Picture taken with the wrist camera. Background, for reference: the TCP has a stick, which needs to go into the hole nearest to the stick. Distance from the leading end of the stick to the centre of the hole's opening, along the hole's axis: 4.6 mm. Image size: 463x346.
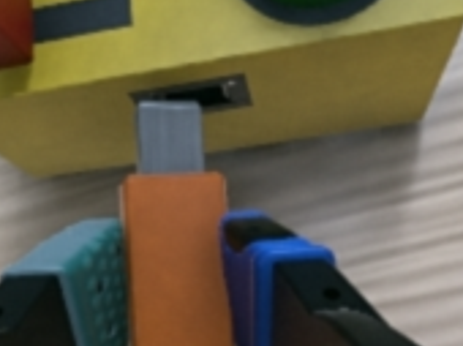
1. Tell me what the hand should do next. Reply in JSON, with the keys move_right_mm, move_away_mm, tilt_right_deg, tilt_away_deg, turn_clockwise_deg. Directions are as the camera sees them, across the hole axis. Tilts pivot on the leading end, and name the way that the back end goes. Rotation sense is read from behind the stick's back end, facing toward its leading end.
{"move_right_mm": 5.3, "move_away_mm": 8.3, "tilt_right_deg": 1, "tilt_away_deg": -13, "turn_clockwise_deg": -23}
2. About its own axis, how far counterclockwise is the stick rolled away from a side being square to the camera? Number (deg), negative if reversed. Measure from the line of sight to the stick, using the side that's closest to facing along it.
-10
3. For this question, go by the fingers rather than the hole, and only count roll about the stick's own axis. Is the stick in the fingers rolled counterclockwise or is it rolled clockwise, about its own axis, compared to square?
clockwise
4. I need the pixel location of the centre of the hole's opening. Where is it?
(192, 99)
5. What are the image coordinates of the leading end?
(166, 103)
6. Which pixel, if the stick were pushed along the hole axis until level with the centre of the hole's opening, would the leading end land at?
(164, 82)
